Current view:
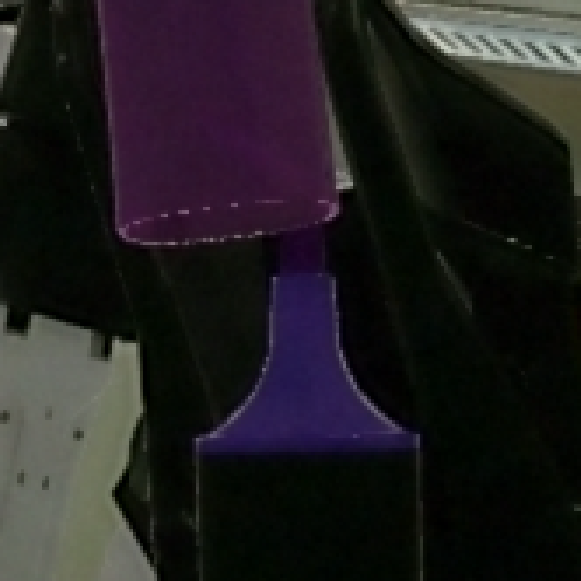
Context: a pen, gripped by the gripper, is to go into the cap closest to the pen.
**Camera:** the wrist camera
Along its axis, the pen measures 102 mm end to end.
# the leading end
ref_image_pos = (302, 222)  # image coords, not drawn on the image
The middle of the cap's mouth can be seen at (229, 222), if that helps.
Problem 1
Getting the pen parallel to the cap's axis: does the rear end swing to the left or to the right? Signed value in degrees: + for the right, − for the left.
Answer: 5

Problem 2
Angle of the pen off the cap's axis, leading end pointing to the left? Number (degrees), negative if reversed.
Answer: -5

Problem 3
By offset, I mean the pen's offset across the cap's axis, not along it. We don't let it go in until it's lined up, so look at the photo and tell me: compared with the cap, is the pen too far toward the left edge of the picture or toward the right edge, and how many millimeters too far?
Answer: Toward the right edge, 8.9 mm

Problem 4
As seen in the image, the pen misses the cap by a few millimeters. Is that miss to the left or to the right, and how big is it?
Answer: To the right, 8.9 mm

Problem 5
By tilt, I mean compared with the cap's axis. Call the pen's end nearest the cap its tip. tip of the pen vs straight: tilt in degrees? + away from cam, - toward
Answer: -5°

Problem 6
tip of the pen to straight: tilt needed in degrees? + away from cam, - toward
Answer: +5°

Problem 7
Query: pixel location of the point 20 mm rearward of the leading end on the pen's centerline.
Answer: (306, 386)

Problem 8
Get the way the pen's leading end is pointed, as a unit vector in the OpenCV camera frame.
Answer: [-0.02, -1.00, -0.04]

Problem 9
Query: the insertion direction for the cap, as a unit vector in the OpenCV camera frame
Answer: [-0.10, -0.99, 0.04]

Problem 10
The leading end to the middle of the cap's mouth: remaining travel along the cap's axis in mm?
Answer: 0.7 mm

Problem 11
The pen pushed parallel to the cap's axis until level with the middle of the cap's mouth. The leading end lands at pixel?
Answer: (302, 216)

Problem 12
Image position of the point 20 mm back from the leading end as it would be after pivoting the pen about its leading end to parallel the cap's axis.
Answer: (320, 385)
